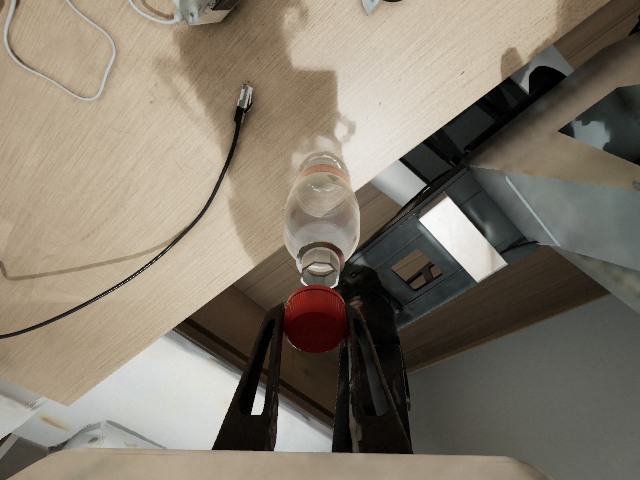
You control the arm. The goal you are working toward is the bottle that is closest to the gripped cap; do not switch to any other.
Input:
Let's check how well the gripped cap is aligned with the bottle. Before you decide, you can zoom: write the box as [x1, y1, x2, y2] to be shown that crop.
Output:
[260, 220, 400, 360]
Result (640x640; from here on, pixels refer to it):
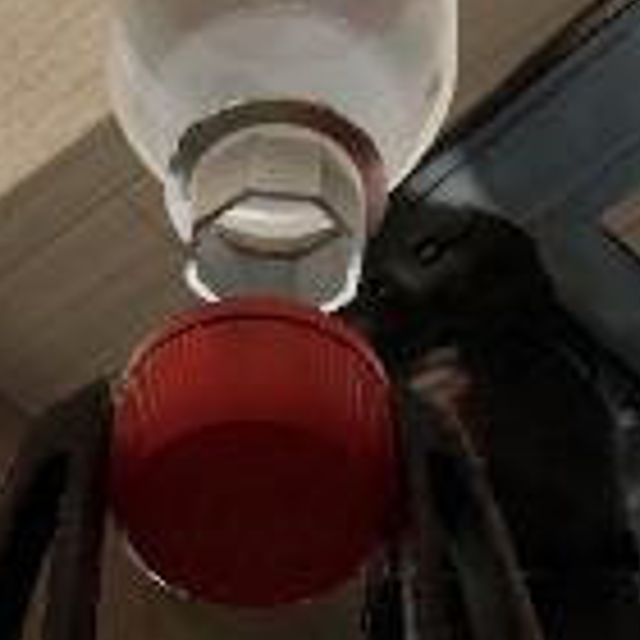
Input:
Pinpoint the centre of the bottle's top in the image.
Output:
(274,261)
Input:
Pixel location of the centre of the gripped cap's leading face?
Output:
(255,405)
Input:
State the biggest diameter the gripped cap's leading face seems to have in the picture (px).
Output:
270 px
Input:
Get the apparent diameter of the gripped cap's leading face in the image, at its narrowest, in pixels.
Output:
210 px
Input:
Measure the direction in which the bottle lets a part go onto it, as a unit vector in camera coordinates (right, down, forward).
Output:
[0.02, -0.52, 0.85]
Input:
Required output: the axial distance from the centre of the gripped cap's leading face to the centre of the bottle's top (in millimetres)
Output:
33.1 mm
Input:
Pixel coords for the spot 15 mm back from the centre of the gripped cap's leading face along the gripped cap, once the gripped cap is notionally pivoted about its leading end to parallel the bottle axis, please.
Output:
(250,511)
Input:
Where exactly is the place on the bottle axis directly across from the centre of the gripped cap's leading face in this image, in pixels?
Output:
(267,442)
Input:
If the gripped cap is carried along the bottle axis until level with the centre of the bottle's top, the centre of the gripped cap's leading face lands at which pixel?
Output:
(263,227)
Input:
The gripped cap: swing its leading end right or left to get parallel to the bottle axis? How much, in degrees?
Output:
right, 0.6°
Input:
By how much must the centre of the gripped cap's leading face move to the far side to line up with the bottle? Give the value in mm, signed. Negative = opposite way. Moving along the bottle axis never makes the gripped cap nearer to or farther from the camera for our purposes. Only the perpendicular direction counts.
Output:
5.8
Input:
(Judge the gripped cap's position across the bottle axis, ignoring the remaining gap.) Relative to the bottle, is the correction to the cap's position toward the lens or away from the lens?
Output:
Away from the lens
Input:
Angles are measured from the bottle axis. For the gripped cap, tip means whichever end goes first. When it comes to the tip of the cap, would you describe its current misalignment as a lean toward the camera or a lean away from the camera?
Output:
Away
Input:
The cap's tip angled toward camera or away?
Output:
away
